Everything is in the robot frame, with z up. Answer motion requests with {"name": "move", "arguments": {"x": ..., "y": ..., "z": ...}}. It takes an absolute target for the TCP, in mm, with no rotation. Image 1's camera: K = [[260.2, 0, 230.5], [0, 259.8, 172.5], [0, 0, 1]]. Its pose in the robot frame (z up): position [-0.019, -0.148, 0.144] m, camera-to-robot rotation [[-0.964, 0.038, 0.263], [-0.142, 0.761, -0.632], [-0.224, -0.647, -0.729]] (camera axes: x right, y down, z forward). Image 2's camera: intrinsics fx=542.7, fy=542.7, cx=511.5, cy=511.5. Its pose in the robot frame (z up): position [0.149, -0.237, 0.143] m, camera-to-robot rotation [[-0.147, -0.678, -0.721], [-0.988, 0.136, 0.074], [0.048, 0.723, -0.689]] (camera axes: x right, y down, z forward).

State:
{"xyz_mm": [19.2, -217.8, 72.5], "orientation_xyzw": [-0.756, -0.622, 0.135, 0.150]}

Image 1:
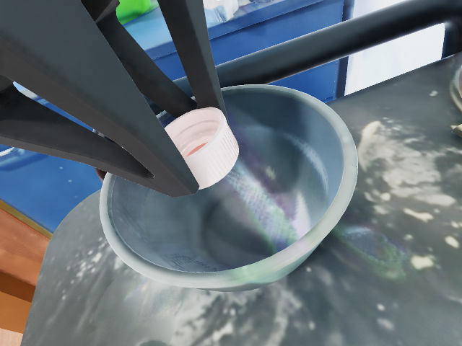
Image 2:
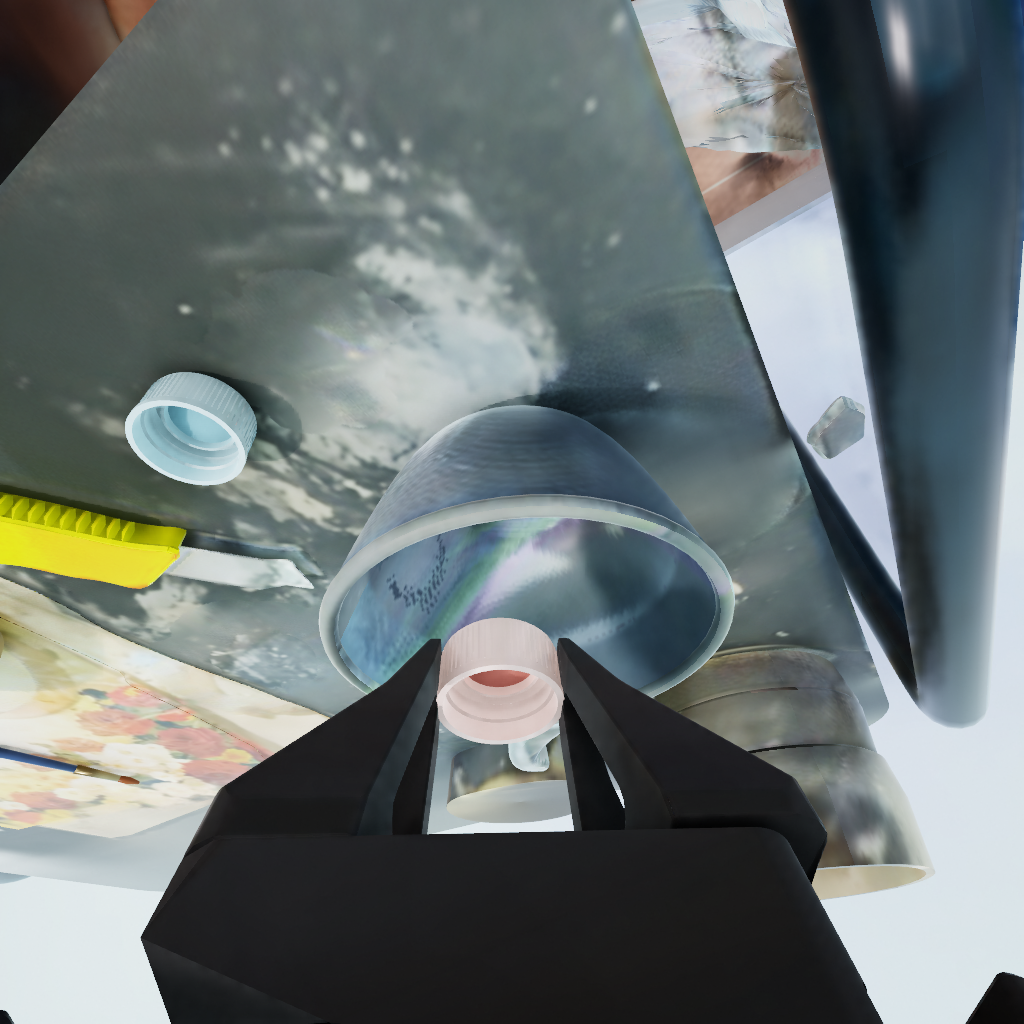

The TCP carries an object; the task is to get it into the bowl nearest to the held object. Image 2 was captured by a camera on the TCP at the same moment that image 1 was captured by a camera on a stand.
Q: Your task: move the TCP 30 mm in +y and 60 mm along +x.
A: {"name": "move", "arguments": {"x": 79.2, "y": -187.8, "z": 72.5}}
